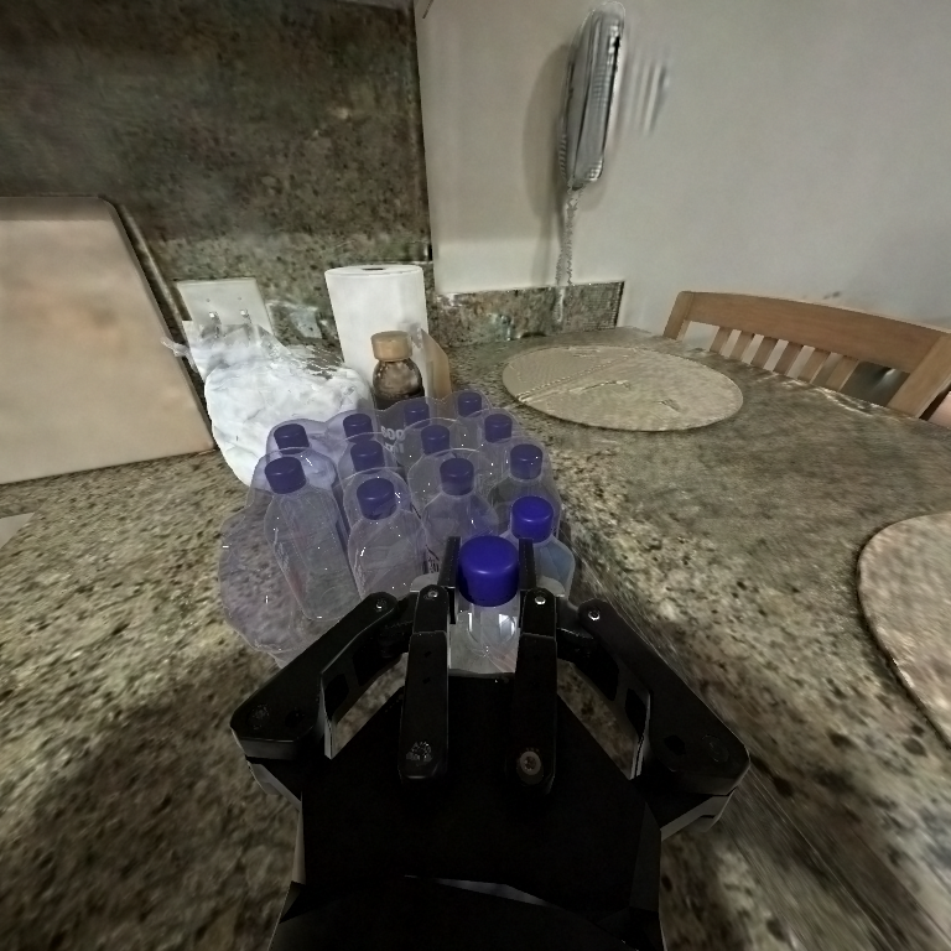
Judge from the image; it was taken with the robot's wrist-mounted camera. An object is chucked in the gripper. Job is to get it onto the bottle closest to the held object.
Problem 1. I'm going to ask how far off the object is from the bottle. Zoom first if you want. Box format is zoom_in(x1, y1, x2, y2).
zoom_in(410, 530, 550, 670)
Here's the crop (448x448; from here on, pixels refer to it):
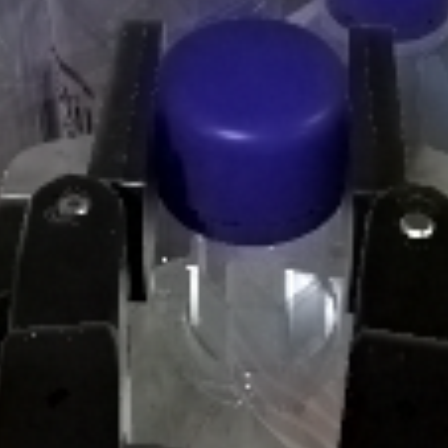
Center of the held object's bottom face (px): (250, 173)
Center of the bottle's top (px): (261, 246)
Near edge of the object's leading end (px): (249, 248)
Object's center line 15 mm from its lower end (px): (252, 95)
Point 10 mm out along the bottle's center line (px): (261, 207)
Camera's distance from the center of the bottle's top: 19.6 cm
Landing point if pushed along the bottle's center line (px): (250, 244)
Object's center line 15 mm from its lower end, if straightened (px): (250, 107)
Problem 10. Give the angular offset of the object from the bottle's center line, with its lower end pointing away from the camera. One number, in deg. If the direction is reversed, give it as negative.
-9
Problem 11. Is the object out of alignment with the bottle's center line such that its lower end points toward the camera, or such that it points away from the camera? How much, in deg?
9° toward
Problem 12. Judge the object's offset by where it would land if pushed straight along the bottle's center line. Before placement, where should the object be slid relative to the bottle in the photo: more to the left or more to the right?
It should be slid more to the right.
